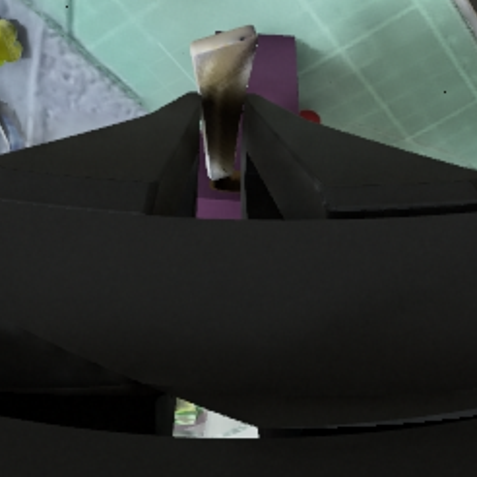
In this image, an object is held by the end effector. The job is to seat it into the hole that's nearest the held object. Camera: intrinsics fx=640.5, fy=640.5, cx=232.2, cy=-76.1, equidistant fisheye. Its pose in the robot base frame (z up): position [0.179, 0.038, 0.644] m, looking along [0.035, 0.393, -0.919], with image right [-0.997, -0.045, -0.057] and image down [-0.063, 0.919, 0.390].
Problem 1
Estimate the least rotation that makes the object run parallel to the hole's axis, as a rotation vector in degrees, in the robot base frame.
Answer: [7, 0, 0]

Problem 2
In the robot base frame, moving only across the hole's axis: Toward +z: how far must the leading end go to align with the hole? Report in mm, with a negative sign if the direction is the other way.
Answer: -1.9

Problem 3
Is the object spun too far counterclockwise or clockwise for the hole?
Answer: Counterclockwise

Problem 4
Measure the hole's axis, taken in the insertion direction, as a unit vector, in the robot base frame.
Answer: [0.00, 1.00, 0.00]

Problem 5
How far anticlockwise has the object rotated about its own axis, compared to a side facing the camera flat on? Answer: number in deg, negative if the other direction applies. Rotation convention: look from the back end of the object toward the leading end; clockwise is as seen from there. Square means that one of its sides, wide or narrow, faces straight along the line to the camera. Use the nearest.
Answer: 15

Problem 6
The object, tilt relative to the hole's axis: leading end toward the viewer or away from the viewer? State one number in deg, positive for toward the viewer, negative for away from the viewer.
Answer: -7

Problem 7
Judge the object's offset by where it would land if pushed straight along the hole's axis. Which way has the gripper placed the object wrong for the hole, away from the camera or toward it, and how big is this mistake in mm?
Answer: Toward the camera, 1.8 mm.

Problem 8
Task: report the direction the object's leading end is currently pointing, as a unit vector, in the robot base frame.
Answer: [0.00, 0.99, -0.12]

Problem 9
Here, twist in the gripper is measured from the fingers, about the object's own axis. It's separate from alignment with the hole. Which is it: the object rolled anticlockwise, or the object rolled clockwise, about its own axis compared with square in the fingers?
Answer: Anticlockwise
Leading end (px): (219, 172)
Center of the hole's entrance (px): (235, 181)
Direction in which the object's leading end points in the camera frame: [-0.04, 0.86, 0.50]
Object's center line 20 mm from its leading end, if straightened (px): (222, 108)
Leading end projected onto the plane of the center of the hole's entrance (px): (219, 185)
